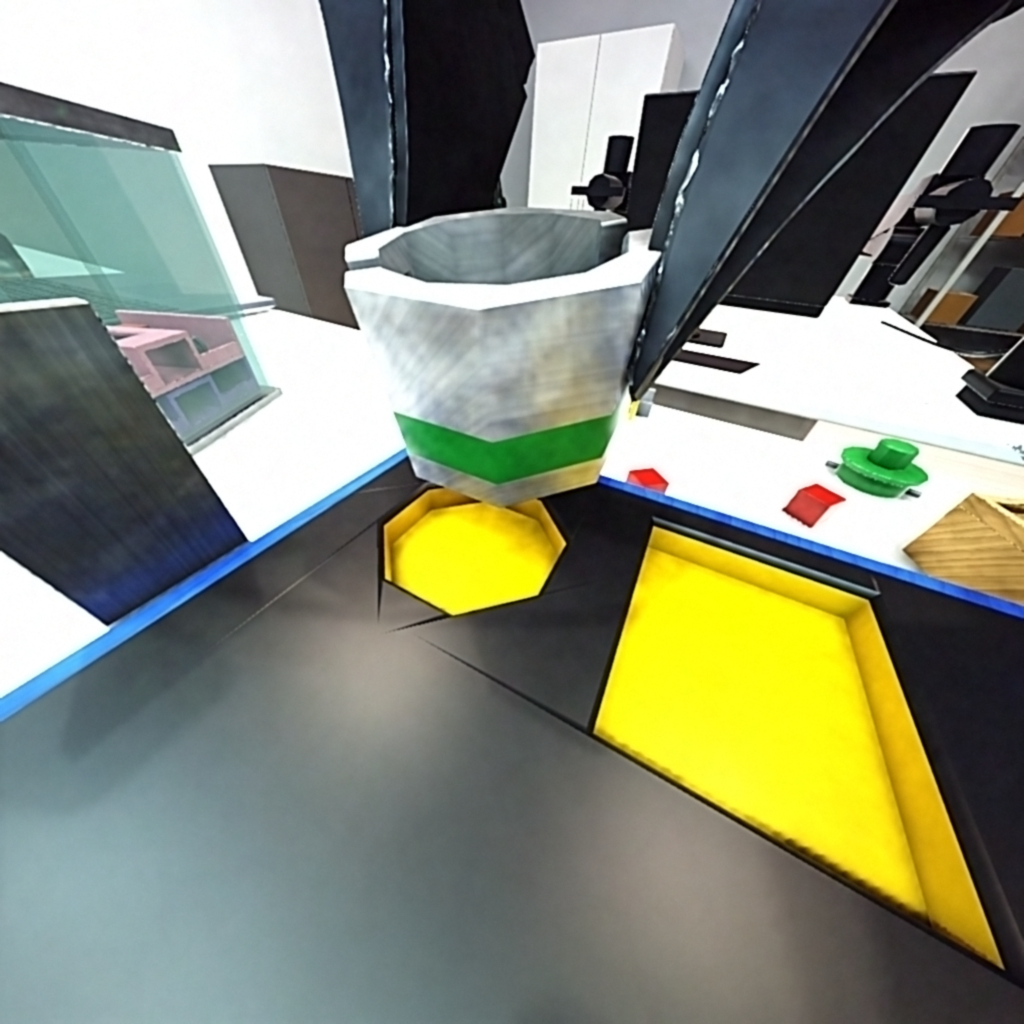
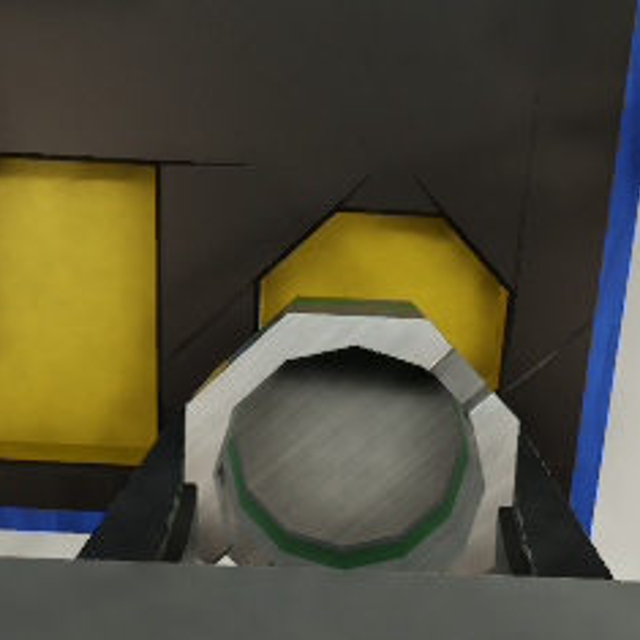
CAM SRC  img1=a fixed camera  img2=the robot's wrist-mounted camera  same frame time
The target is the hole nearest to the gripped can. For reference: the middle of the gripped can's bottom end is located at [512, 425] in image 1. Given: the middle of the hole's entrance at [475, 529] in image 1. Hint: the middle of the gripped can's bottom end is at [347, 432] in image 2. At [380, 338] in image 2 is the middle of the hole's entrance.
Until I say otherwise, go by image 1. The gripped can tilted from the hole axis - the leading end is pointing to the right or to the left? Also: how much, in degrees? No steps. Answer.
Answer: 6 deg right
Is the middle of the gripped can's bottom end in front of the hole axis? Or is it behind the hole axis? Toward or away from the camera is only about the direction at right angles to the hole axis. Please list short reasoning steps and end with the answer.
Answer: Image 1: leading end at [512, 425], hole at [475, 529]
Image 2: leading end at [347, 432], hole at [380, 338]
Let g be the gap along the axis, d the offset away from image 1's camera, and s the offset to the right in image 1
s ≈ 8.1 mm
In image 1 it looks 21.2 mm out along the axis: 0.72 g + 0.69 d - 0.05 s = 21.2
In image 2 it looks 13.9 mm out along the axis: 0.31 g + 0.89 d + 0.34 s = 13.9
Solving: g = 27.0 mm, d = 3.1 mm
=> behind
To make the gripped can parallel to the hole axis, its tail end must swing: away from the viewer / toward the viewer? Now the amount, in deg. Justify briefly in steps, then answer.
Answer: If it were straight, the gripped can would be seen about 64° from end-on
It's seen about 53° from end-on
Its tail end leans 64 - 53 = 11° toward the viewer, so its leading end points away from the viewer
=> 11 deg away
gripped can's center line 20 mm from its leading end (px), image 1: [506, 320]
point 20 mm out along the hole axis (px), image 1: [472, 461]
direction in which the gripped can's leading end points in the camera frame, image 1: [0.04, 0.62, 0.78]
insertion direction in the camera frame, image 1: [-0.05, 0.75, 0.65]
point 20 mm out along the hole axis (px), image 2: [384, 377]
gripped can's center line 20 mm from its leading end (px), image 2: [348, 462]
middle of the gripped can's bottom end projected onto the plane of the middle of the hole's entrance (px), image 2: [347, 372]
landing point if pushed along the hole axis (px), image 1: [506, 521]
